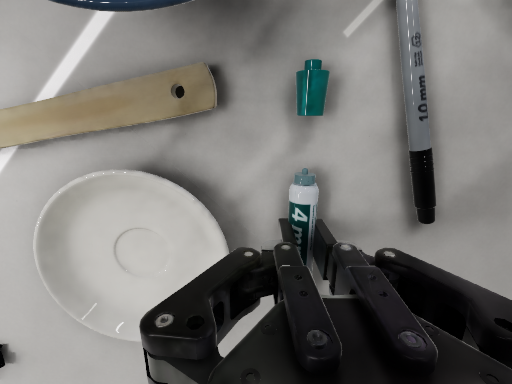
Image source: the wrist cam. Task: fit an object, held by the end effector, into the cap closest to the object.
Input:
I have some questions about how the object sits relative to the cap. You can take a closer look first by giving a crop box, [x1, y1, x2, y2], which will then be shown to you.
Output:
[220, 60, 390, 230]
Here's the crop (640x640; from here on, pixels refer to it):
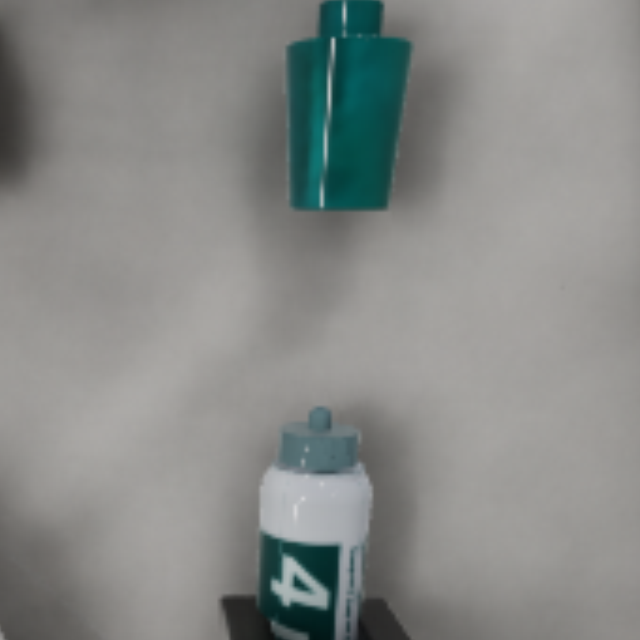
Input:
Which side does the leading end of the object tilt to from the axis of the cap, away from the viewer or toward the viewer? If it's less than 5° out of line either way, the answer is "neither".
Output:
neither
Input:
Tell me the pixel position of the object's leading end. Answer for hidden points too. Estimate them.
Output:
(320, 405)
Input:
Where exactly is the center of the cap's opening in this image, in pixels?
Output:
(338, 209)
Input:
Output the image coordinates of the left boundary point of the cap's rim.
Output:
(293, 209)
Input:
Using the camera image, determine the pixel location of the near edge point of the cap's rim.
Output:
(338, 209)
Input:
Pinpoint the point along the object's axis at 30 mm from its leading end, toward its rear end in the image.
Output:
(309, 585)
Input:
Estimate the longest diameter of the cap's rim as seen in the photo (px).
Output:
90 px
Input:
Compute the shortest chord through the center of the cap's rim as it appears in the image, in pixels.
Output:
1 px
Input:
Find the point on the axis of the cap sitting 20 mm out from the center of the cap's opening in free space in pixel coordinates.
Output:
(330, 343)
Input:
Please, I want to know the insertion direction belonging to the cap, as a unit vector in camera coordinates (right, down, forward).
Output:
[0.00, -0.96, -0.29]
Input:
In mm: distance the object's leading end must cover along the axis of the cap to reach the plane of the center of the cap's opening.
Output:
30 mm
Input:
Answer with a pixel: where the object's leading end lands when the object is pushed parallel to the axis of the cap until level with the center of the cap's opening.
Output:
(332, 209)
